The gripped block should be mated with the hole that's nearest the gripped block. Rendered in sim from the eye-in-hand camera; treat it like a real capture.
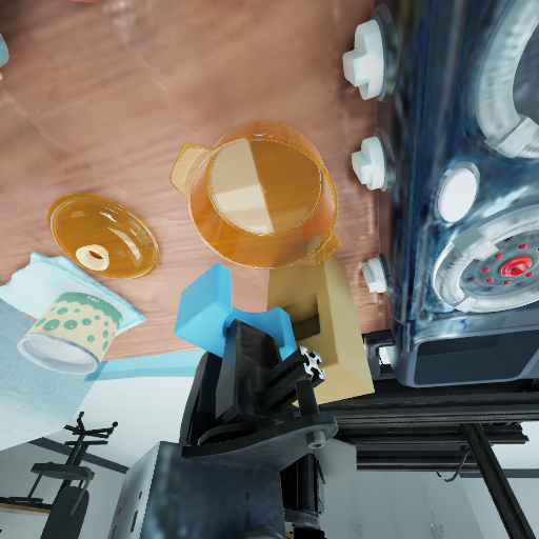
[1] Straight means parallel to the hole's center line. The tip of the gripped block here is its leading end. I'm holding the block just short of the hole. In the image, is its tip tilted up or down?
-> Up
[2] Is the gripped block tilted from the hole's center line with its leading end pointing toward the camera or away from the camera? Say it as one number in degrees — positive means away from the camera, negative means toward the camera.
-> 3
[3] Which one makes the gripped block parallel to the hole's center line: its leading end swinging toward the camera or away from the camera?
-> toward
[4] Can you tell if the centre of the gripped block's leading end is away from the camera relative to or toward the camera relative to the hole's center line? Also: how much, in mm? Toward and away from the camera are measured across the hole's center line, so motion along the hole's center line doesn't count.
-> 0.4 mm away
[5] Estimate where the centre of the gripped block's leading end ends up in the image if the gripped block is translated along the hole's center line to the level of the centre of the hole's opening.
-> (277, 346)
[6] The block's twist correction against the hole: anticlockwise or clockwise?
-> The twist correction is clockwise.
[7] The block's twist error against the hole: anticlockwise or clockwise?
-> The twist error is anticlockwise.
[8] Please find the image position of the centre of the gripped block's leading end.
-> (275, 344)
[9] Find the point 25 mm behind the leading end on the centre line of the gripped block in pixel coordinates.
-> (248, 328)
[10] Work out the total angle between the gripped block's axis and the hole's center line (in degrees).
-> 4
